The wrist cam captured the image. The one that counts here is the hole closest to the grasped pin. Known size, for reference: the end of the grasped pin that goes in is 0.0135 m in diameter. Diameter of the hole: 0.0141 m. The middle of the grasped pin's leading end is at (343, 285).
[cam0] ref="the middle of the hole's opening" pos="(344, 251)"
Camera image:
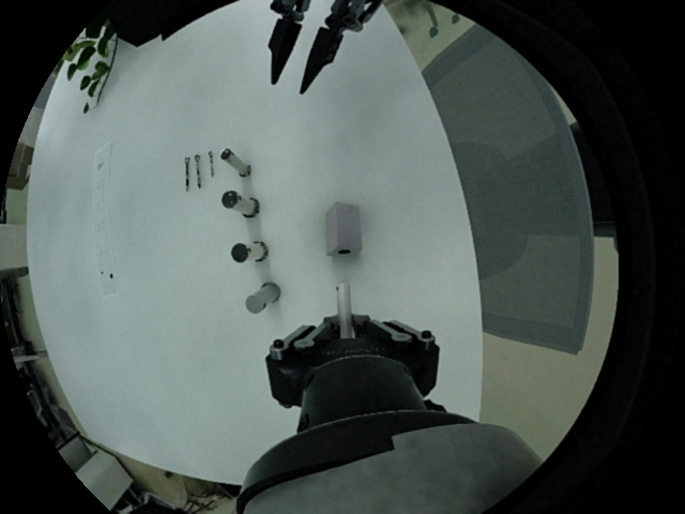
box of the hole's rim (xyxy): [337, 249, 351, 254]
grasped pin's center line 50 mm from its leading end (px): (345, 334)
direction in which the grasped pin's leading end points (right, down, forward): [-0.05, -0.88, 0.47]
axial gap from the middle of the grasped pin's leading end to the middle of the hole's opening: 34.2 mm
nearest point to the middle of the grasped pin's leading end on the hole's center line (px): (345, 284)
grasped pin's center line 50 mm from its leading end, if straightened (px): (345, 335)
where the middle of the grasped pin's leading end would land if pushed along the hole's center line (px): (341, 253)

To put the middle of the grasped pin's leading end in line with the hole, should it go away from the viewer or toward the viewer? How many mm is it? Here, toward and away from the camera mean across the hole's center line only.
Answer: Hard to tell from this view: probably between 17.0 mm toward and 2.0 mm toward. A closer look or another angle would help.

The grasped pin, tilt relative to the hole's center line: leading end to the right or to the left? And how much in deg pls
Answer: left, 1 degree

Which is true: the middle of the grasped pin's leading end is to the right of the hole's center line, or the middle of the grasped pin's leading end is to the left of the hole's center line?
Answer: left

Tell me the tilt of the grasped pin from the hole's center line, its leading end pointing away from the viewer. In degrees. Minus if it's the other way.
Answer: 11

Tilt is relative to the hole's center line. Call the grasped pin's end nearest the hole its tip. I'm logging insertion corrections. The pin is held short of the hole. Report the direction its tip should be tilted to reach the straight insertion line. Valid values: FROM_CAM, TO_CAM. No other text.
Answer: TO_CAM
